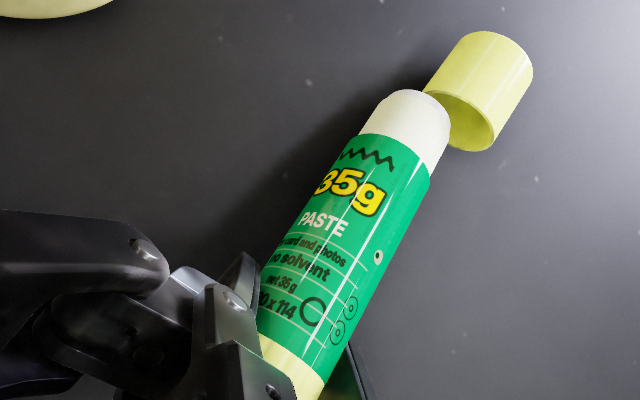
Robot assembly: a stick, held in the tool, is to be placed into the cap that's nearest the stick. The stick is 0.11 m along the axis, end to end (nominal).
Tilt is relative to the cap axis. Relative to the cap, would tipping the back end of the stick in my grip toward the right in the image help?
No

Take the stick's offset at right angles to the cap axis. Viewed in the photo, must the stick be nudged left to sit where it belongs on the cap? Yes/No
No

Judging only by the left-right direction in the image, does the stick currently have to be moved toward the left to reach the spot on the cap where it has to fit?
No

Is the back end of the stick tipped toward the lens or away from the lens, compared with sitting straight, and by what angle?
Toward the lens, 12.2°
